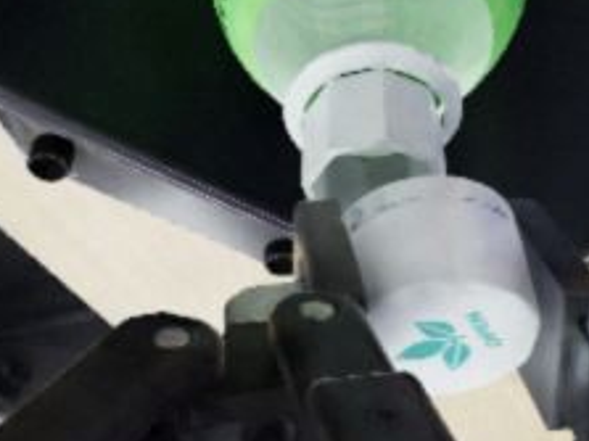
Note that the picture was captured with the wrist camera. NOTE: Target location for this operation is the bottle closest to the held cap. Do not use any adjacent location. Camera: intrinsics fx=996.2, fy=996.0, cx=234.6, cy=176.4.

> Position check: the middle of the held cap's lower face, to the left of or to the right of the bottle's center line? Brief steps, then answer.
Leading end at (421, 237), bottle at (374, 190)
Gap along the axis ≈ 9.1 mm
Pushed straight on, it lands at (418, 195)
Its miss has a component of 43.5 px to the right
Scale that way ≈ 6.02 px/mm
Offset = 43.5 / 6.02 = 7.2 mm
Final answer: right
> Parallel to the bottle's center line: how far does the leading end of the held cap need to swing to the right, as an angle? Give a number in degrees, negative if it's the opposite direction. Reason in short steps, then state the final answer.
Leading end at (421, 237)
20 mm back along its center line: (441, 339)
If it were straight, that would be at (428, 342)
The difference has a component of 12.7 px to the right
At about 6.86 px/mm, that's 12.7 / 6.86 = 1.9 mm
Its back end leans asin(1.9 / 20) = 5° that way, so its leading end points to the left
Final answer: 5
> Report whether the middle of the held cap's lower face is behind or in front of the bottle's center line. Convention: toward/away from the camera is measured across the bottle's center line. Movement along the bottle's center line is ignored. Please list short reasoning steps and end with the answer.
Leading end at (421, 237), bottle at (374, 190)
Gap along the axis ≈ 9.1 mm
Pushed straight on, it lands at (418, 195)
Its miss has a component of 7.2 px away from the viewer
Scale that way ≈ 3.95 px/mm
Offset = 7.2 / 3.95 = 1.8 mm
Final answer: behind
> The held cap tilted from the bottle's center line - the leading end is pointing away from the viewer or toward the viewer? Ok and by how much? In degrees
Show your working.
Leading end at (421, 237)
20 mm back along its center line: (441, 339)
If it were straight, that would be at (428, 342)
The difference has a component of 1.4 px toward the viewer
At about 3.76 px/mm, that's 1.4 / 3.76 = 0.4 mm
Its back end leans asin(0.4 / 20) = 1° that way, so its leading end points away from the viewer
Final answer: away, 1 deg
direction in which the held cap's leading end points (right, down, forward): [-0.02, -0.71, 0.70]
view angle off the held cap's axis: 50 deg
